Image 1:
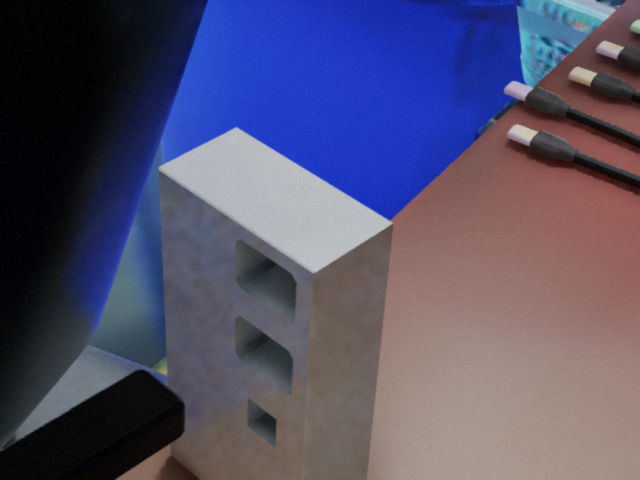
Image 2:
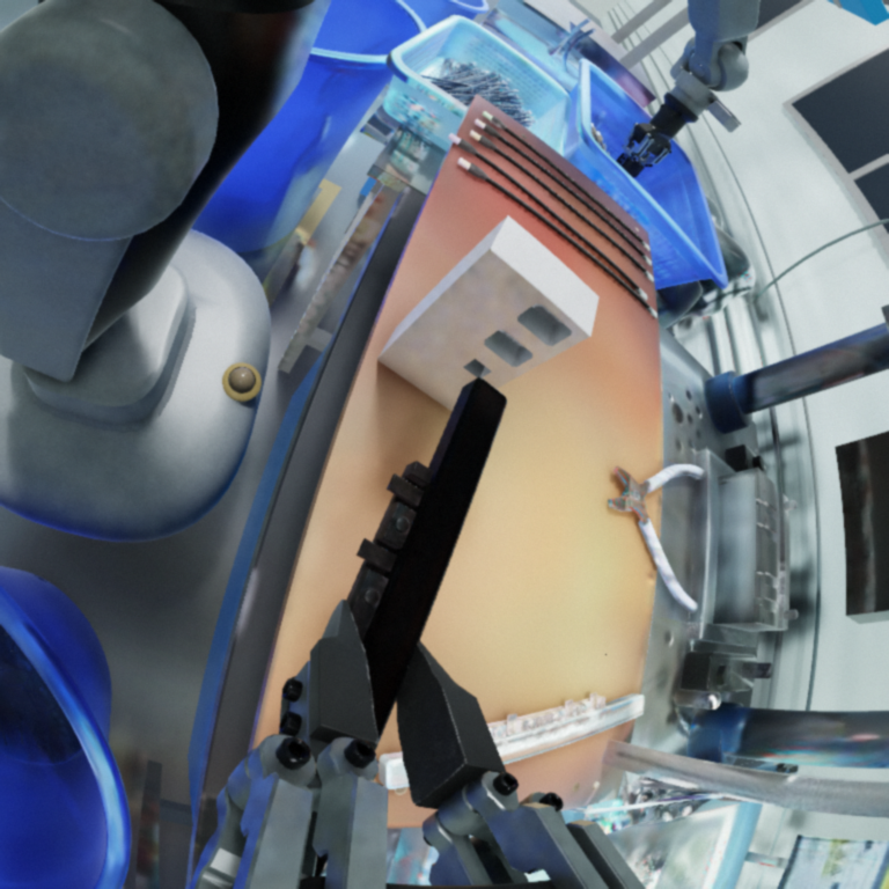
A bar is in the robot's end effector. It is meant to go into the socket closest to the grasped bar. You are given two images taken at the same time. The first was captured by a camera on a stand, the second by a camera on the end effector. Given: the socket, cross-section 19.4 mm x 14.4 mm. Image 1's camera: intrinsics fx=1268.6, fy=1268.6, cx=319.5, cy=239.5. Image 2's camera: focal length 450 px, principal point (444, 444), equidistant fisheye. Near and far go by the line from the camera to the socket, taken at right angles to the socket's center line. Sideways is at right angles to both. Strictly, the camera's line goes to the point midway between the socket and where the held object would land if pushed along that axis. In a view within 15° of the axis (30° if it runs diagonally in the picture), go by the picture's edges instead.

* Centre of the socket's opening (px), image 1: (263, 355)
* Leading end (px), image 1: (165, 398)
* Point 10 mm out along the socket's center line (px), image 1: (232, 376)
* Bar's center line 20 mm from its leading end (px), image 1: (93, 443)
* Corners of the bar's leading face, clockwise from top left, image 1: (143, 362), (188, 399), (187, 434), (144, 396)
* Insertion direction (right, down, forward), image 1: [0.70, -0.43, 0.58]
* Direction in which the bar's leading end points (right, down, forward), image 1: [0.70, -0.41, 0.59]
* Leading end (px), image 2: (486, 390)
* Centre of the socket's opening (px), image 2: (508, 349)
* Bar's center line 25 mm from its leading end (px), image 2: (466, 443)
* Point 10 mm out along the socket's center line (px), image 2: (501, 365)
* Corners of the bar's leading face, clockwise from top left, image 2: (463, 384), (480, 373), (510, 397), (492, 406)
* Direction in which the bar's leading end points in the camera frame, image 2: [0.34, -0.81, 0.48]
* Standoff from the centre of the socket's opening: 27.0 mm
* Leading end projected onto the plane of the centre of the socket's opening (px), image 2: (505, 342)
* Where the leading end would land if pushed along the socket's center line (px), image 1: (253, 341)
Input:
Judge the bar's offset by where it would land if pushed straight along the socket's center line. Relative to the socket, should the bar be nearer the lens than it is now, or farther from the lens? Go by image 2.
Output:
Farther
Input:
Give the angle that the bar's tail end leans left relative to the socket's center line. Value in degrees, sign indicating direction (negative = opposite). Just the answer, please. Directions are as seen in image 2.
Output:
-0.2
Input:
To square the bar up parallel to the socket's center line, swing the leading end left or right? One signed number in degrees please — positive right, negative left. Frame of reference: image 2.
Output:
0.2
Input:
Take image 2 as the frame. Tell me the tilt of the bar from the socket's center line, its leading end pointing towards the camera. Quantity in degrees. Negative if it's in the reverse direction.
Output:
-1.3
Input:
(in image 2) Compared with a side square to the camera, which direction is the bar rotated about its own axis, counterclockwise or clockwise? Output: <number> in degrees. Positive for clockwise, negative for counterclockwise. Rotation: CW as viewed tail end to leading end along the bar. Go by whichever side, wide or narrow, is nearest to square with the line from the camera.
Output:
26.2
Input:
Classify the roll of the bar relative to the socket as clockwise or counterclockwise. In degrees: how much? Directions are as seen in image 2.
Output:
1.2 degrees clockwise
